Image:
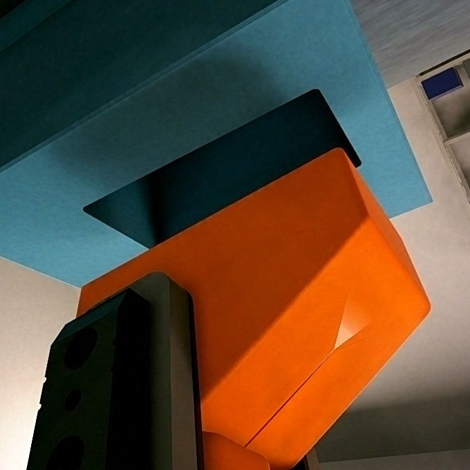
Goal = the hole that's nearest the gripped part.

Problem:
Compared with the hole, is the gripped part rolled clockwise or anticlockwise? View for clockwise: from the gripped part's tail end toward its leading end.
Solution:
Anticlockwise
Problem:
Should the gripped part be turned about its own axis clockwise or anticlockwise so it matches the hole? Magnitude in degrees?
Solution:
3° clockwise
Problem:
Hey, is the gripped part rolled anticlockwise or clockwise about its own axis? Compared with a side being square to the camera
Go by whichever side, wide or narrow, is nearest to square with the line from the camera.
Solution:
Anticlockwise
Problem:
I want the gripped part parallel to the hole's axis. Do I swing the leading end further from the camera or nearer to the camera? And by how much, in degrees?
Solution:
13° nearer
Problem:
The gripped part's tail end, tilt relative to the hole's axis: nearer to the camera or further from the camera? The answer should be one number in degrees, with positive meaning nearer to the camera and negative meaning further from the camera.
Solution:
13
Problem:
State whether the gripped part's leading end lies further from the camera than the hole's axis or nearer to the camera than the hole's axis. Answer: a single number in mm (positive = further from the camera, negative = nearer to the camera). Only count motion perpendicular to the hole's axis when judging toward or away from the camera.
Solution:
-6
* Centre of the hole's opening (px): [222, 186]
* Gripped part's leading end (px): [237, 263]
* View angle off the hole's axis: 54°
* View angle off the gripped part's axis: 50°
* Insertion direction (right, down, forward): [-0.14, -0.82, 0.56]
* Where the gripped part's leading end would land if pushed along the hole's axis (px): [220, 172]
